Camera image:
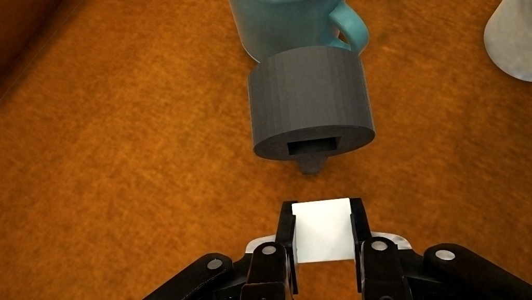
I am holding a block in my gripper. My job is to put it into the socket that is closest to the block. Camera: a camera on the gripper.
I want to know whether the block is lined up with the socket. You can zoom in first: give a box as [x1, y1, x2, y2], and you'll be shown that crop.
[210, 100, 410, 300]
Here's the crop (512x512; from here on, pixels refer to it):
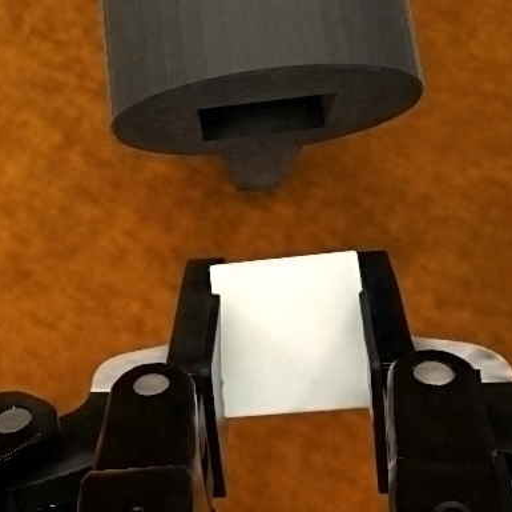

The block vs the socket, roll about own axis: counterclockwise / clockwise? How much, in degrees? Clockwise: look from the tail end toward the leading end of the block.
counterclockwise, 5.3 degrees

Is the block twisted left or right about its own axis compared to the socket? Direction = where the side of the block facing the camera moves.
left

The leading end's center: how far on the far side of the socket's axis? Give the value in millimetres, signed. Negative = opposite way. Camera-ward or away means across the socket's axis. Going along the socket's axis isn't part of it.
-4

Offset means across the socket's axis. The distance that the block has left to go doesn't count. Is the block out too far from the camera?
No

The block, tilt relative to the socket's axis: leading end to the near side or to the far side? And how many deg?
far side, 0.6 degrees

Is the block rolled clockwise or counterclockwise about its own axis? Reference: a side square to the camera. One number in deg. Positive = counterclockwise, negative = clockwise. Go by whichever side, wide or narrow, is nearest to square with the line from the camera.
2.2

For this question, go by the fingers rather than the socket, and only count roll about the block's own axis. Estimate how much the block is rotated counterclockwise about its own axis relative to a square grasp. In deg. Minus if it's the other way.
0.4
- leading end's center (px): (285, 264)
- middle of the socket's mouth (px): (264, 118)
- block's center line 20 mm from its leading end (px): (299, 381)
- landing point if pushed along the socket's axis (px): (265, 113)
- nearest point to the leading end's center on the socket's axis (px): (284, 266)
